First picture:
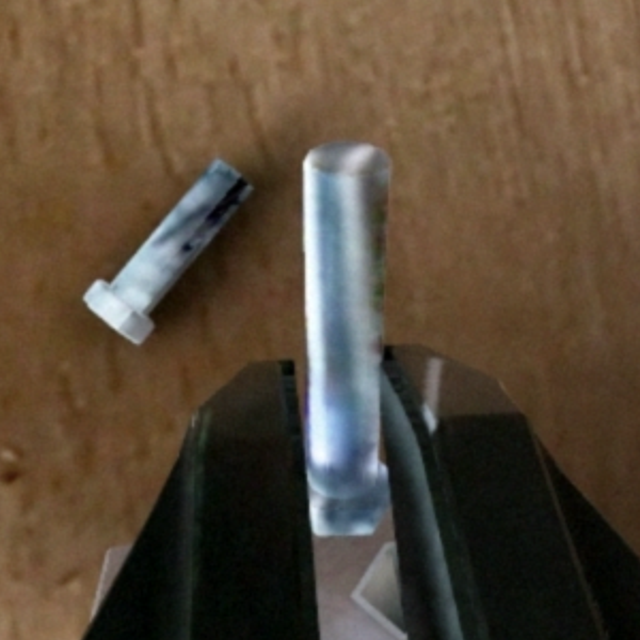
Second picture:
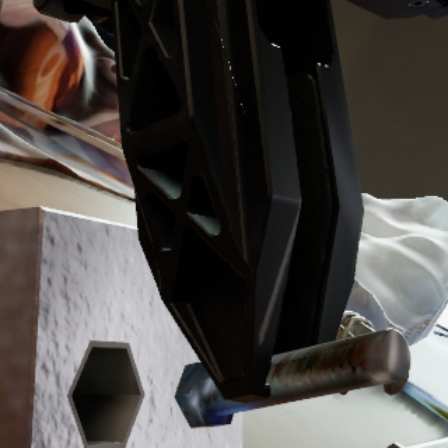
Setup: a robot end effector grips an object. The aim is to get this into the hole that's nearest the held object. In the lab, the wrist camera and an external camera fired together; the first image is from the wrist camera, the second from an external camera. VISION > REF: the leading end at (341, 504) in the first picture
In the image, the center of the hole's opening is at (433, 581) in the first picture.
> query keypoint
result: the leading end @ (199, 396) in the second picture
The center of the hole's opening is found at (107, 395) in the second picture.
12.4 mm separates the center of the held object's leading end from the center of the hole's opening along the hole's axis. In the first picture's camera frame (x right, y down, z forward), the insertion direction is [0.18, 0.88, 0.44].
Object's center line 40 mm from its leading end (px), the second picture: (392, 354)

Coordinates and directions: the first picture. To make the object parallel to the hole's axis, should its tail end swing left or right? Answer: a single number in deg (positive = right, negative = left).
-11
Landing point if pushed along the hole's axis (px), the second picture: (140, 395)

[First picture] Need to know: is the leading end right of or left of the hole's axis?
Left

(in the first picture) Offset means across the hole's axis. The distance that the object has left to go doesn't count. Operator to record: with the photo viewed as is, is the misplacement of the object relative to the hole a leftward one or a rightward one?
Leftward
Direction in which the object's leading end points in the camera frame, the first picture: [-0.02, 0.82, 0.57]
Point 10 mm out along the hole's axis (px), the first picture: (420, 509)
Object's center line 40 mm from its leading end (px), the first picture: (349, 164)

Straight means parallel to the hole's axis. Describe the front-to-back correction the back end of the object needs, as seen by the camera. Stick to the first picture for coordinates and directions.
Leaning away from the camera
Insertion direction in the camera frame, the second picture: [-0.87, 0.09, 0.49]
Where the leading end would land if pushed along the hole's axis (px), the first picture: (361, 593)
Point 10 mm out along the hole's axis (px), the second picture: (156, 395)

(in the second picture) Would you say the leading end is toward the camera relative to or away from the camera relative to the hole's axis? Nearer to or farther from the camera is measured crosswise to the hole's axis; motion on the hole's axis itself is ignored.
Away
